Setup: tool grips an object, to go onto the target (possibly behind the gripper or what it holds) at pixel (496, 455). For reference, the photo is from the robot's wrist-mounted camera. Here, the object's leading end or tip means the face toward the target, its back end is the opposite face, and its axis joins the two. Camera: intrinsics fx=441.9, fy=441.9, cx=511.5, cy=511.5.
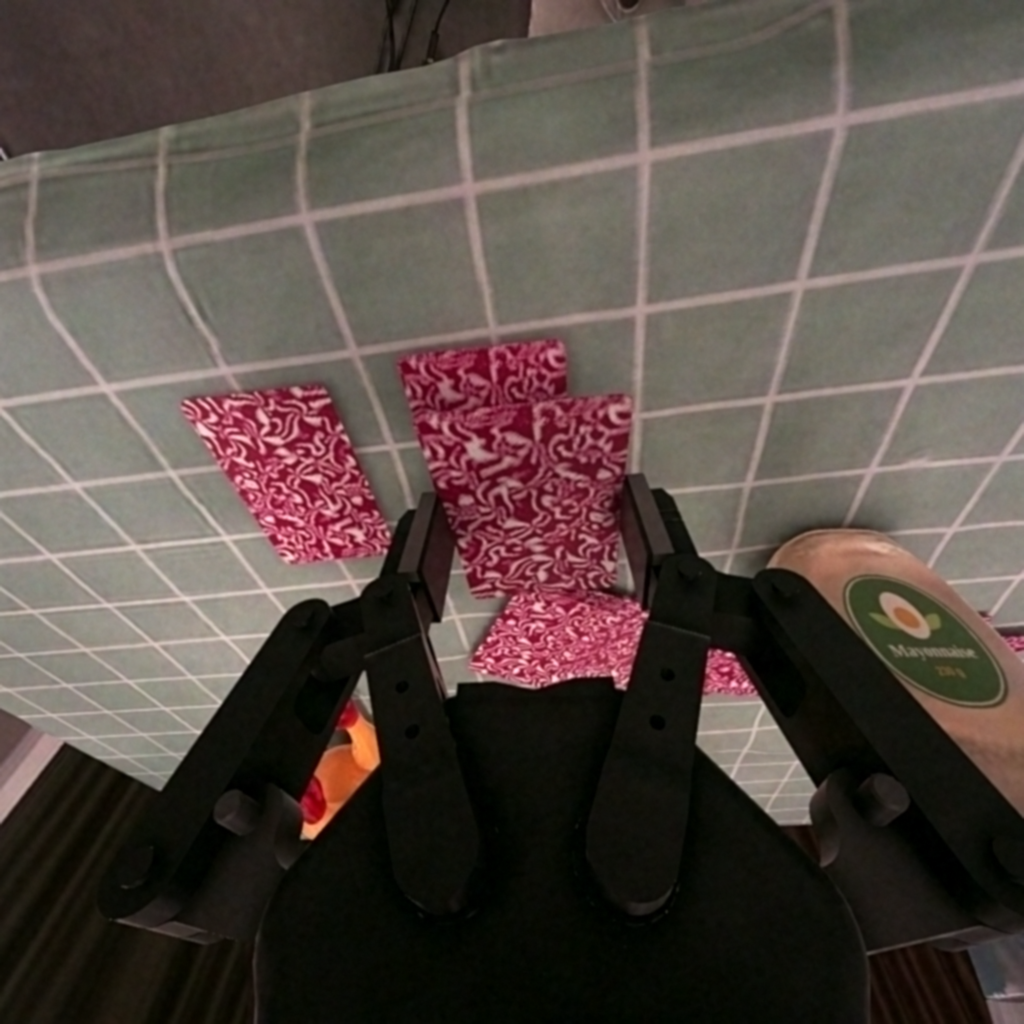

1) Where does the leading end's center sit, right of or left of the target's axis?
Right
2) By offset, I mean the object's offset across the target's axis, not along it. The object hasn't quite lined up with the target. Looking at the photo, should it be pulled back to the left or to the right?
It should be pulled back to the left.
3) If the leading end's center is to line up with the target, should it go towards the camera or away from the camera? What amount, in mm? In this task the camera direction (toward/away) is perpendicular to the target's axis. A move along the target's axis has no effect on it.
2.1 mm away
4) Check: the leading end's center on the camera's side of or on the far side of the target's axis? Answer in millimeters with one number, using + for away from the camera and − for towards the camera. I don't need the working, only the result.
-2.1
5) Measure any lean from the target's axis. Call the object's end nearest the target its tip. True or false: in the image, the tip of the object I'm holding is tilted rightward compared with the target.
False
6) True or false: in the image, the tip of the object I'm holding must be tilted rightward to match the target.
True
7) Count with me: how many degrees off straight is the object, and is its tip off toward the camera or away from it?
6 degrees, toward the camera.
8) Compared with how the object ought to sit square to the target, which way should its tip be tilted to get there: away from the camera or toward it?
Away from the camera
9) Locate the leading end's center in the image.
x=533, y=512
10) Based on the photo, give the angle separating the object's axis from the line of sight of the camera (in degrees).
47
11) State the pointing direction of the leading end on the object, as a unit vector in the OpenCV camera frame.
[-0.02, -0.73, 0.69]
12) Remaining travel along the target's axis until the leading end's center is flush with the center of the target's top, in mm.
36.4 mm
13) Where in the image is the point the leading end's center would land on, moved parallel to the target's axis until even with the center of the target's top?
x=531, y=451
